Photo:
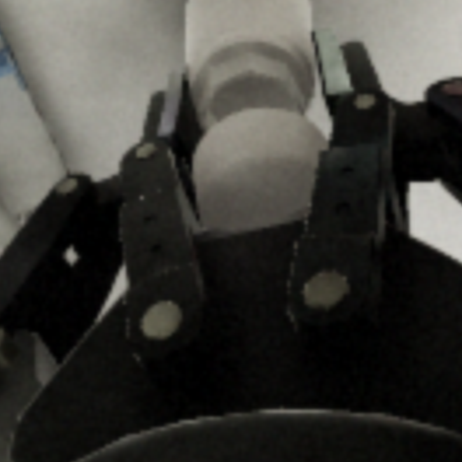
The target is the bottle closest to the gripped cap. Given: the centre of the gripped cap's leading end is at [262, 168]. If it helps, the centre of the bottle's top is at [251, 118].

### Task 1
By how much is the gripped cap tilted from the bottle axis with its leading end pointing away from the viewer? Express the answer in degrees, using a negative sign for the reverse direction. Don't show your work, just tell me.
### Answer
-4
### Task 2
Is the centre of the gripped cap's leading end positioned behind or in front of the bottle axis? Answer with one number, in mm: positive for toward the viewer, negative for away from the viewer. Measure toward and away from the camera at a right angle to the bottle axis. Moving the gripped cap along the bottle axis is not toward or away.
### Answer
-0.4
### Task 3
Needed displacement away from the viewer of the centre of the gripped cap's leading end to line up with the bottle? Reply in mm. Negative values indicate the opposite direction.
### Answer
-0.4
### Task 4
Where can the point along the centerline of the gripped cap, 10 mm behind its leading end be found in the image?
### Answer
[264, 198]
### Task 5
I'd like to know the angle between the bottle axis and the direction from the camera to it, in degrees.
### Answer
32
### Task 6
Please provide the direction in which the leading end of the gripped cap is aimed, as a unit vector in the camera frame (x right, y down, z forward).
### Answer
[0.00, -0.55, 0.83]
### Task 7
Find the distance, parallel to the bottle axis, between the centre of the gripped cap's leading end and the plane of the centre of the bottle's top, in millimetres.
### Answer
21.4 mm
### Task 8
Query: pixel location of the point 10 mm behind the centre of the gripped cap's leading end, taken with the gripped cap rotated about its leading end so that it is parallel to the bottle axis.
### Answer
[264, 196]
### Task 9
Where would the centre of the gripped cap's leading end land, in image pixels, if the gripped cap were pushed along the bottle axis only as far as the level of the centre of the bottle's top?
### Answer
[259, 119]
